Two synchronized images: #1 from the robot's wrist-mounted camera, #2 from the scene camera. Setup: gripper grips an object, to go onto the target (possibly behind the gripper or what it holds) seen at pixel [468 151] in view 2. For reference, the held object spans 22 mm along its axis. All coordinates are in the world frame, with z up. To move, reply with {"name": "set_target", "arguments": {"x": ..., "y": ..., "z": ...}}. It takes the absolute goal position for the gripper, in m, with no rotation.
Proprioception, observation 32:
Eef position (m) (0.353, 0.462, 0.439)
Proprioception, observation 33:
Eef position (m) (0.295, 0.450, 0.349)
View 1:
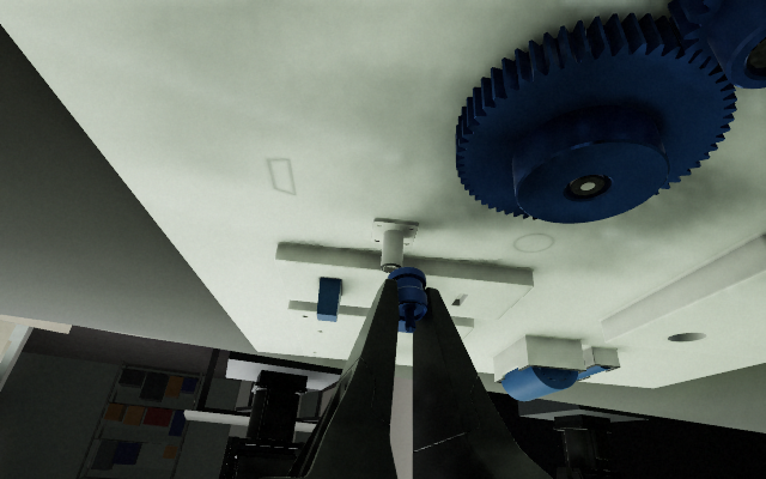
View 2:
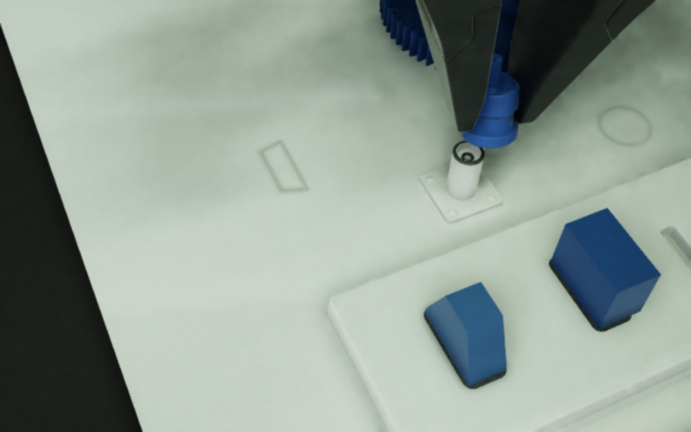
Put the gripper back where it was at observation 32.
{"name": "set_target", "arguments": {"x": 0.353, "y": 0.462, "z": 0.439}}

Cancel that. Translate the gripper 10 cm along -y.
{"name": "set_target", "arguments": {"x": 0.295, "y": 0.350, "z": 0.349}}

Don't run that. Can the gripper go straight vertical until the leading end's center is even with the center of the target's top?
{"name": "set_target", "arguments": {"x": 0.295, "y": 0.450, "z": 0.345}}
